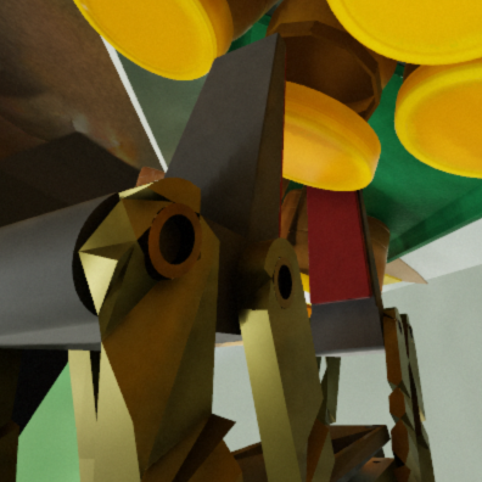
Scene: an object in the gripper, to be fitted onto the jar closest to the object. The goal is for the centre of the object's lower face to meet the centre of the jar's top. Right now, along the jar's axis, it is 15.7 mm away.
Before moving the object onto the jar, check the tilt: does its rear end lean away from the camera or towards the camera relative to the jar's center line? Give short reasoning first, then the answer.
If it were straight, the object would be seen about 56° from end-on
It's seen about 65° from end-on
Its rear end leans 65 - 56 = 9° away from the camera, so its leading end points towards the camera
Final answer: Away
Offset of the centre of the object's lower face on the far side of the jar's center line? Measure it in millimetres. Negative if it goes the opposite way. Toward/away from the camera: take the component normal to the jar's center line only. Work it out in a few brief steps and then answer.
Leading end at [301, 131], jar at [311, 89]
Gap along the axis ≈ 15.7 mm
Pushed straight on, it lands at [313, 101]
Its miss has a component of 9.9 px away from the camera
Scale that way ≈ 1.66 px/mm
Offset = 9.9 / 1.66 = 6.0 mm
Final answer: 6.0
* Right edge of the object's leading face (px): [373, 162]
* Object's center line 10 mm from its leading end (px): [291, 155]
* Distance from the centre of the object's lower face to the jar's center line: 6.6 mm
